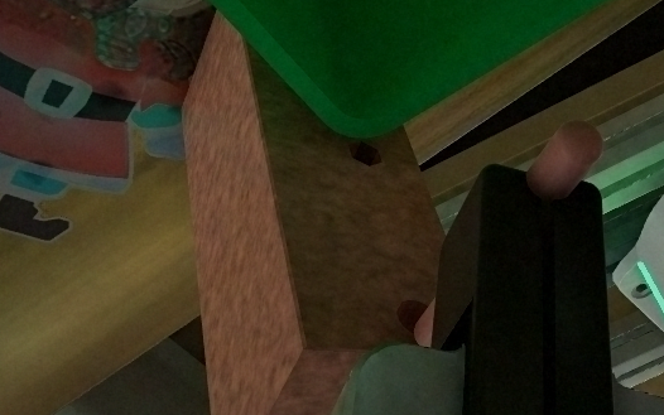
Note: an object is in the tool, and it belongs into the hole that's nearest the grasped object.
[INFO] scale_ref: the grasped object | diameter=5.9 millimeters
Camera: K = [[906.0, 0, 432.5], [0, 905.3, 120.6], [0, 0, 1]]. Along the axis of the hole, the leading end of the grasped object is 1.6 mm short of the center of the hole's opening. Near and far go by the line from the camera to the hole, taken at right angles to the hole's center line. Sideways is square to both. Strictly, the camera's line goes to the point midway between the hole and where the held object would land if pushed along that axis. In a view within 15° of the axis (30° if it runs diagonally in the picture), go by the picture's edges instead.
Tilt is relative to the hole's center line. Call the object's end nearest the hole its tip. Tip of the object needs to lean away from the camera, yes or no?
No

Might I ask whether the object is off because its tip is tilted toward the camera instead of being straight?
No

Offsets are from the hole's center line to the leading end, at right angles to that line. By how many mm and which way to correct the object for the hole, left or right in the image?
3 mm left

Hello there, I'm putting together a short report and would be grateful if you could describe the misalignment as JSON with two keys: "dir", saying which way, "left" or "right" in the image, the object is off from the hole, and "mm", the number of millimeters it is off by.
{"dir": "right", "mm": 3}

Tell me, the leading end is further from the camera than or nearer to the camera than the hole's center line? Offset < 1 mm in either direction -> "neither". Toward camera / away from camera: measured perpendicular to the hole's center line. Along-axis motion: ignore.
nearer

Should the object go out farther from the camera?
Yes
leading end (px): (427, 336)
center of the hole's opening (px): (418, 318)
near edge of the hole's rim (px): (409, 331)
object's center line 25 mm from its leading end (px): (473, 277)
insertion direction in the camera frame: [-0.41, 0.76, 0.50]
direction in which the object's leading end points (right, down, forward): [-0.28, 0.54, 0.79]
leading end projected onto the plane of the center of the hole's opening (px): (424, 342)
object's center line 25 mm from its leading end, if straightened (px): (491, 235)
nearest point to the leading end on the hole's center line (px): (421, 312)
